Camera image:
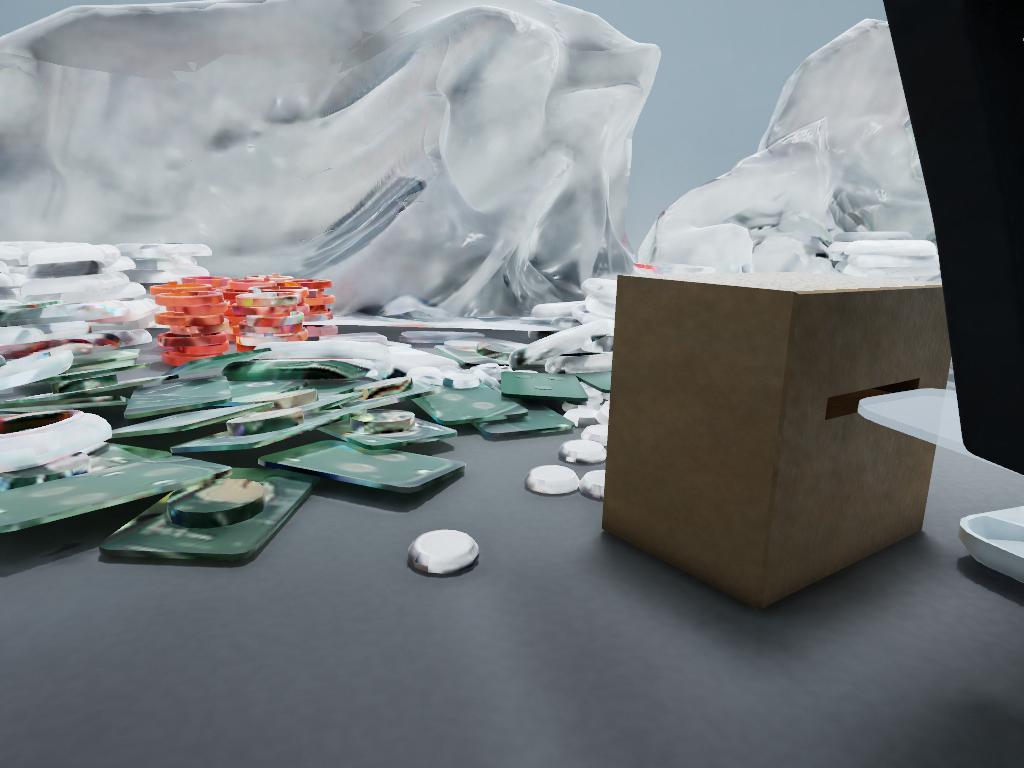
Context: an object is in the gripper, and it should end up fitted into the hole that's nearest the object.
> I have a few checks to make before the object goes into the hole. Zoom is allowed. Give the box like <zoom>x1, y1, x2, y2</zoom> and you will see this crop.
<zoom>800, 280, 1000, 480</zoom>
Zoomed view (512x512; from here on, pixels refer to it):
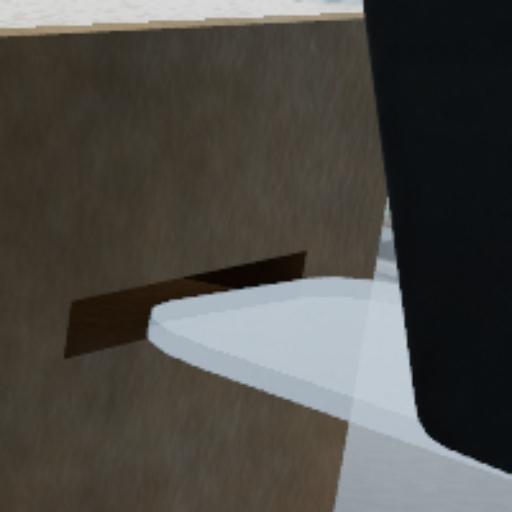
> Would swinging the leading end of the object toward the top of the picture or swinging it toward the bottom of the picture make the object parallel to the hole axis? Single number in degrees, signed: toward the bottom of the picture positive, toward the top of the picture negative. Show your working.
Leading end at (238, 299)
10 mm back along its center line: (380, 344)
If it were straight, that would be at (390, 330)
The difference has a component of 16.4 px toward the bottom of the picture
At about 14.95 px/mm, that's 16.4 / 14.95 = 1.1 mm
Its rear end leans asin(1.1 / 10) = 6° that way, so its leading end points toward the top of the picture
Final answer: 6
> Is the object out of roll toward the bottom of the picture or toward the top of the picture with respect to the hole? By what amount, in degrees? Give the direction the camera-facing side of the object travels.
1° down
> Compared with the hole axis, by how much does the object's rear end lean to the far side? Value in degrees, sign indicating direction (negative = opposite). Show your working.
Leading end at (238, 299)
10 mm back along its center line: (380, 344)
If it were straight, that would be at (390, 330)
The difference has a component of 4.5 px to the near side
At about 5.93 px/mm, that's 4.5 / 5.93 = 0.8 mm
Its rear end leans asin(0.8 / 10) = 5° that way, so its leading end points to the far side
Final answer: -5
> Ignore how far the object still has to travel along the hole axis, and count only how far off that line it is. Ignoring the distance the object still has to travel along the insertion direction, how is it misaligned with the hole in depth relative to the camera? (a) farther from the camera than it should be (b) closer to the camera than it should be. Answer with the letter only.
a
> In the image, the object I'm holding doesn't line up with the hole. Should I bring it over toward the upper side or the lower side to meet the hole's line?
lower
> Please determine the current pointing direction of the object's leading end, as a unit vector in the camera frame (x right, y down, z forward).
[-0.50, -0.29, 0.82]
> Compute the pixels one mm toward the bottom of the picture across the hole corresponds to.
14.1
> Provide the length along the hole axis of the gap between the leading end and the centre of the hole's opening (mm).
1.5
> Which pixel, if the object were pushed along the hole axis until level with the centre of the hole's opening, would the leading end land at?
(217, 295)
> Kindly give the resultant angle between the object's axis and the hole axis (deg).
8
